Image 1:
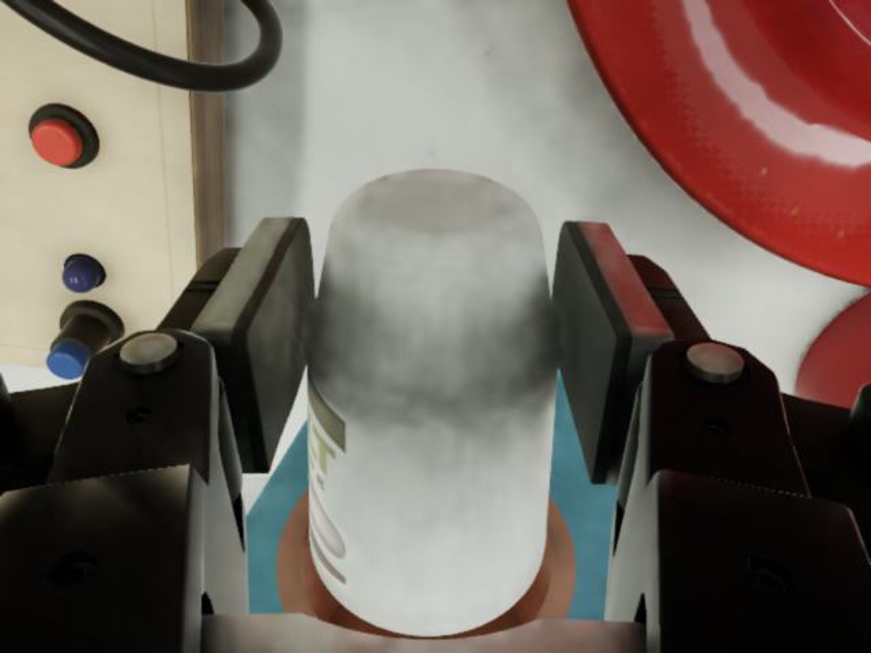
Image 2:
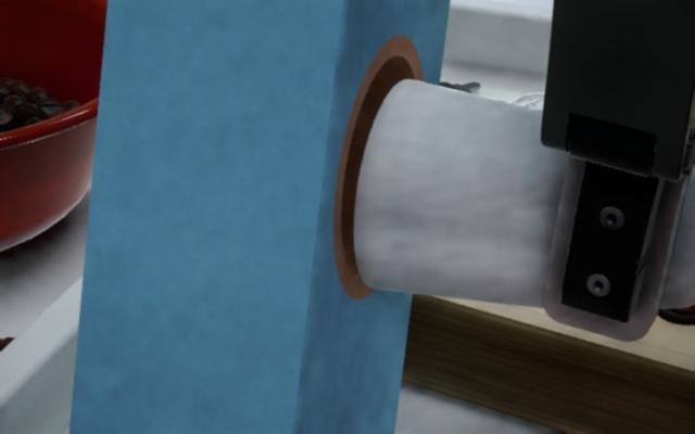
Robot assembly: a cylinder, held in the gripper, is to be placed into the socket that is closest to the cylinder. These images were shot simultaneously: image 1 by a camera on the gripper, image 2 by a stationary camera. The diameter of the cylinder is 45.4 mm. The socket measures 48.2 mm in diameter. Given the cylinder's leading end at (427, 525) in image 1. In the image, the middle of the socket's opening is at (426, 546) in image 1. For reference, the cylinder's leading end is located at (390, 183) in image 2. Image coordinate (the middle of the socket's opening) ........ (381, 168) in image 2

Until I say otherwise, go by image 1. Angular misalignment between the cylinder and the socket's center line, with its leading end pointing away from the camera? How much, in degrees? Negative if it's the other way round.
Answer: 1
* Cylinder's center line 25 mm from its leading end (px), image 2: (503, 203)
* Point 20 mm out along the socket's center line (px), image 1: (427, 476)
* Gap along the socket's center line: 2 mm
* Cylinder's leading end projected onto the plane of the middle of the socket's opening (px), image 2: (381, 182)
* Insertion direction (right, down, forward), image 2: [-0.93, -0.18, 0.31]
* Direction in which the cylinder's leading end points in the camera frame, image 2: [-0.93, -0.17, 0.32]
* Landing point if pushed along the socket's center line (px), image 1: (427, 532)
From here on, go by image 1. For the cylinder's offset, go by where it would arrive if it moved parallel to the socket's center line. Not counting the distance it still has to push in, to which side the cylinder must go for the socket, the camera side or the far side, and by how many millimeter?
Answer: To the camera side, 3 mm.
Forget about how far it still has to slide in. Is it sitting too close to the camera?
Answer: No
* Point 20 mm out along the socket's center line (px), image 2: (471, 183)
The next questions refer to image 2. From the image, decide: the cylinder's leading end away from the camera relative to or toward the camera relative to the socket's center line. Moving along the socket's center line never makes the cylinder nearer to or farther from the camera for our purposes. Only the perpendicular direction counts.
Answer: Away
